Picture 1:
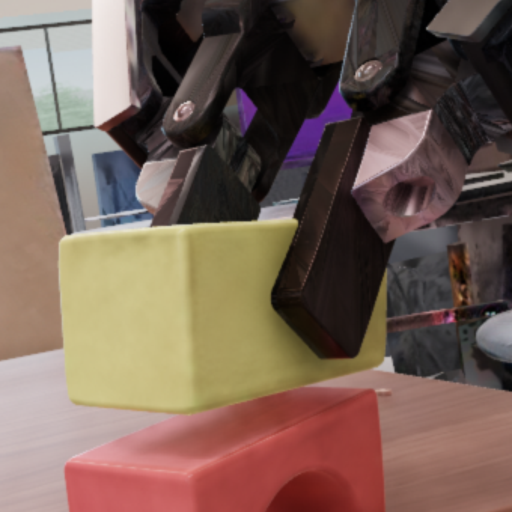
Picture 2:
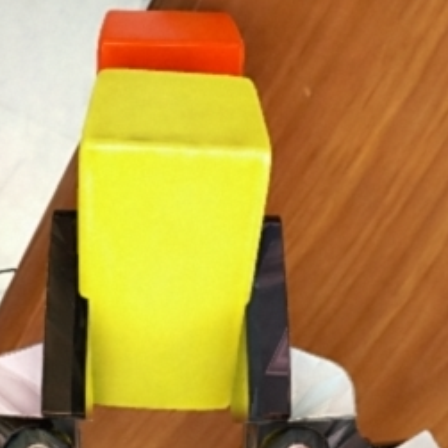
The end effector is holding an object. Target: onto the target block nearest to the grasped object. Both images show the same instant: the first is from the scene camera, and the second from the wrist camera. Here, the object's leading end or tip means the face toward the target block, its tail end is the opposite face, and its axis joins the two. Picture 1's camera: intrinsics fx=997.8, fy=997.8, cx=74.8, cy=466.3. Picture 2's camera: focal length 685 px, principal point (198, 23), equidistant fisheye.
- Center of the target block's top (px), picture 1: (228, 421)
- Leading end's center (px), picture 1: (234, 385)
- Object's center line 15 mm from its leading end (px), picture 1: (231, 303)
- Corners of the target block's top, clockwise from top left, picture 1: (59, 460), (253, 382), (380, 385), (192, 474)
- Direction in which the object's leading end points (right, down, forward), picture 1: [0.07, 0.97, 0.21]
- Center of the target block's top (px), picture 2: (166, 178)
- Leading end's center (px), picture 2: (166, 205)
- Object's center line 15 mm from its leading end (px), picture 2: (166, 249)
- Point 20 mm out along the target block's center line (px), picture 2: (168, 227)
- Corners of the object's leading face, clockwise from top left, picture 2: (97, 64), (254, 74), (222, 315), (93, 309)
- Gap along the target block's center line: 6.1 mm
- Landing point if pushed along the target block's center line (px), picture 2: (165, 191)
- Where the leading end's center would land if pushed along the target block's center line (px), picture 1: (238, 416)

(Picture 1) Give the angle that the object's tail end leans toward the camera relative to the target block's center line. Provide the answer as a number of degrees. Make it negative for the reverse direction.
-3

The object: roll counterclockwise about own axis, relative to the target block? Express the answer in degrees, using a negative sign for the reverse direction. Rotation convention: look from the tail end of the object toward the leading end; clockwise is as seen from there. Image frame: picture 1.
-2

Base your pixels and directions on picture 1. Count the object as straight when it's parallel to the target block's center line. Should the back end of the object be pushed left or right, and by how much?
Left, 4°

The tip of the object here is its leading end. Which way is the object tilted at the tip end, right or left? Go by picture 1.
Left

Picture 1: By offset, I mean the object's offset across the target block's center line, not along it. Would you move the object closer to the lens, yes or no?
Yes
